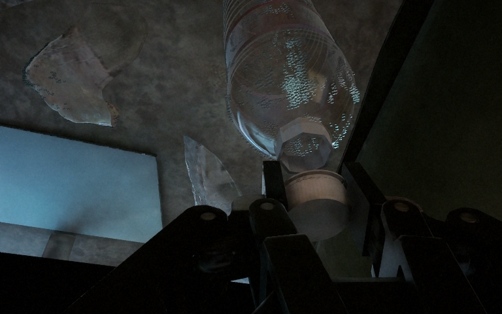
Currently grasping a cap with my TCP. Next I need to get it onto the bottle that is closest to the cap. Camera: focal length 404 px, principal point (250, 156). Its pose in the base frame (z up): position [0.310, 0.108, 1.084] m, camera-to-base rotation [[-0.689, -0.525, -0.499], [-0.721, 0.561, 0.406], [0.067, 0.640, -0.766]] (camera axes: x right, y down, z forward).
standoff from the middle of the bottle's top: 0.0167 m
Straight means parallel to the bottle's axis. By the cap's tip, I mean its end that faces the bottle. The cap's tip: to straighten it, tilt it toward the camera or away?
Away, by 2.7°.
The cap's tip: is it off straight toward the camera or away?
Toward, by 2.7°.
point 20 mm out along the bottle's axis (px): (314, 187)
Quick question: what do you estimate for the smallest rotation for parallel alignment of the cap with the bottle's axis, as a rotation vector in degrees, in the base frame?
[1, 2, 0]
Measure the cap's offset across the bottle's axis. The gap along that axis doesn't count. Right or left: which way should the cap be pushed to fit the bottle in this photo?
It should be pushed to the right.
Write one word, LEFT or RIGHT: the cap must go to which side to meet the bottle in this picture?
RIGHT
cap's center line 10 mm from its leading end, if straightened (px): (315, 213)
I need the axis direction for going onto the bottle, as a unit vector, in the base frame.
[0.00, 0.00, -1.00]
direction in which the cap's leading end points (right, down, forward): [-0.08, -0.67, 0.73]
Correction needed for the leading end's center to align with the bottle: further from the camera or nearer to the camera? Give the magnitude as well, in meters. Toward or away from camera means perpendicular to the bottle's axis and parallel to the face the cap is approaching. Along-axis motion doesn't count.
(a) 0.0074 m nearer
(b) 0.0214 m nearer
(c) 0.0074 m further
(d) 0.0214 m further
a
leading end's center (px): (311, 195)
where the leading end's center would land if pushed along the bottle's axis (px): (304, 168)
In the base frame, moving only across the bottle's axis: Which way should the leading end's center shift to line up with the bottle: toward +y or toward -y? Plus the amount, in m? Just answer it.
0.0051 m -y
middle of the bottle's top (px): (305, 155)
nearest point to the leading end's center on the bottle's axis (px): (312, 181)
